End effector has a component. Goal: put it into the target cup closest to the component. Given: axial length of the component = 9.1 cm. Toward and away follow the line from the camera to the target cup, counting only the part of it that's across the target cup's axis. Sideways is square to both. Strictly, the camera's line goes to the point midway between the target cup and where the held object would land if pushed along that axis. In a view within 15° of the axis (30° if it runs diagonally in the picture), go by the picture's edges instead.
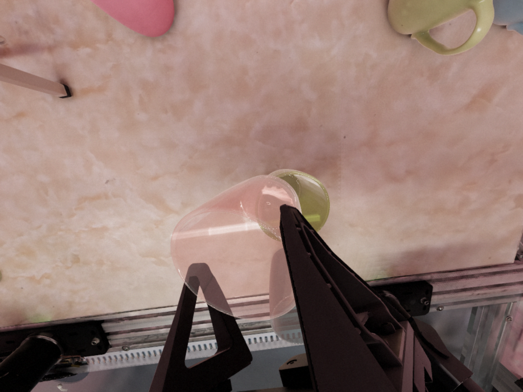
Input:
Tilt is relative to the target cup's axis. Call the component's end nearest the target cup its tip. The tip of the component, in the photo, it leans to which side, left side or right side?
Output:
right

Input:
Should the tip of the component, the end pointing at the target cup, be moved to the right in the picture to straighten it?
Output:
No

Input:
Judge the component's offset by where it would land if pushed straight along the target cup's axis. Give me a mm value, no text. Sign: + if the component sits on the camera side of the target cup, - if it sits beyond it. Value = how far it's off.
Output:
22.4

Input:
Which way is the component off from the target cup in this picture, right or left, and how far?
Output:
Left, 21.1 mm
